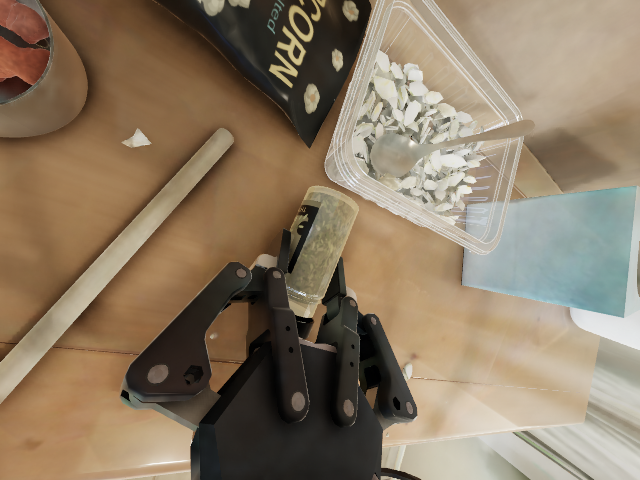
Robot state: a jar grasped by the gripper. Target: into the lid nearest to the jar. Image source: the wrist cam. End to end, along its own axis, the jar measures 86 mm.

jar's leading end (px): (288, 305)
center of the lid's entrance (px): (286, 309)
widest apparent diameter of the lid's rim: 58 px
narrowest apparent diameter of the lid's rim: 12 px
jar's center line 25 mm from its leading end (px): (302, 273)
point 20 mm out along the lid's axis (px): (296, 283)
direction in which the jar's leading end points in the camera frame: [-0.38, 0.92, -0.12]
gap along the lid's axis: 4.0 mm
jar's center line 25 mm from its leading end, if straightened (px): (302, 273)
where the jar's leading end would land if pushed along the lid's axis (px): (286, 311)
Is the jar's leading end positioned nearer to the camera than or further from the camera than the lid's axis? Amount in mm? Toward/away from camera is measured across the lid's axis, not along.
Can't tell exactly from this view: probably between 10.0 mm nearer and 5.0 mm further. I'd look again from closer, or from another side.
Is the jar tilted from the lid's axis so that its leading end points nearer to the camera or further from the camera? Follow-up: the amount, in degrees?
further, 1 degree
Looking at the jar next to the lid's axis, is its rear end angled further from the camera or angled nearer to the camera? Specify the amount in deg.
nearer, 1 degree
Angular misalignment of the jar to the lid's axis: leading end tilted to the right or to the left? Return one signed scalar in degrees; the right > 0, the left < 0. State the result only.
-1
